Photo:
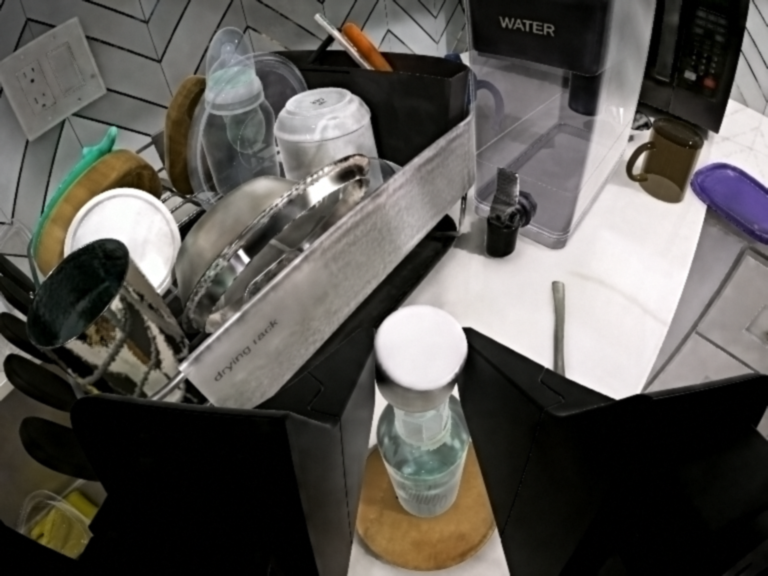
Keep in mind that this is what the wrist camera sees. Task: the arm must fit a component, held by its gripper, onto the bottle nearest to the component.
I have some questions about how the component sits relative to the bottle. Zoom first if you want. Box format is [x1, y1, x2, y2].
[330, 280, 510, 460]
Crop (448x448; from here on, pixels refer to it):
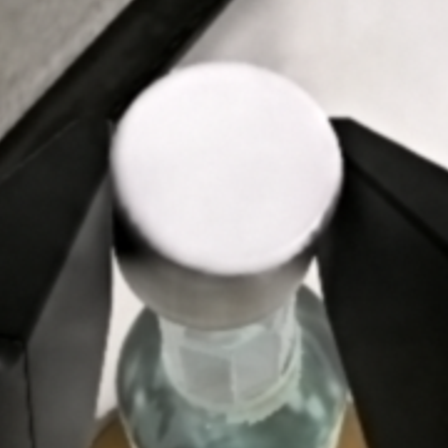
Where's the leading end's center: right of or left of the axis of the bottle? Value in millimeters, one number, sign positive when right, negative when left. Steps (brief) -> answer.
Leading end at (213, 234), bottle at (225, 295)
Gap along the axis ≈ 16.1 mm
Pushed straight on, it lands at (219, 295)
Its miss has a component of 6.0 px left
Scale that way ≈ 7.83 px/mm
Offset = 6.0 / 7.83 = 0.8 mm
=> -0.8
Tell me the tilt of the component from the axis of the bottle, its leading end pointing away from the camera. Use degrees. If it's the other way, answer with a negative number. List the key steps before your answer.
If it were straight, the component would be seen about 29° from end-on
It's seen about 20° from end-on
Its upper end leans 29 - 20 = 9° towards the camera, so its leading end points away from the camera
=> 9
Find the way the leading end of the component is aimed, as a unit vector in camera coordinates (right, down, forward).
[0.01, 0.53, 0.85]
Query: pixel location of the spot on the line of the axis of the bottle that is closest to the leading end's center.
(220, 234)
